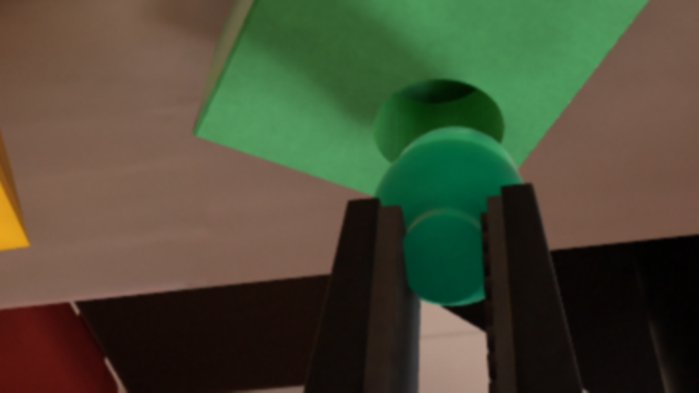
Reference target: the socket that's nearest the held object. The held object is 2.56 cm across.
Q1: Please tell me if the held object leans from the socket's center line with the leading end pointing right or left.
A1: Right
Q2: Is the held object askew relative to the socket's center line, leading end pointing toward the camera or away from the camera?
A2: Away
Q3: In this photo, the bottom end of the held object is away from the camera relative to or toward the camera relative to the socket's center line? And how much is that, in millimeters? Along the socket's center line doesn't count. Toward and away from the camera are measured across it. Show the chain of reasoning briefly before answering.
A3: Leading end at x=455, y=190, socket at x=438, y=130
Gap along the axis ≈ 22.5 mm
Pushed straight in, it lands at x=450, y=110
Its miss has a component of 19.9 px toward the camera
Scale that way ≈ 3.78 px/mm
Offset = 19.9 / 3.78 = 5.3 mm
=> Toward, 5.3 mm
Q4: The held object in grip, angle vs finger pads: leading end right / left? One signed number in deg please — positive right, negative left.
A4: 0
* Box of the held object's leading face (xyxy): [390, 125, 521, 254]
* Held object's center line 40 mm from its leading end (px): x=445, y=258
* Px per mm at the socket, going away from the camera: 3.7
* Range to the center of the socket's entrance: 18.7 cm
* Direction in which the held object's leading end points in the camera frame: [0.06, -0.14, 0.99]
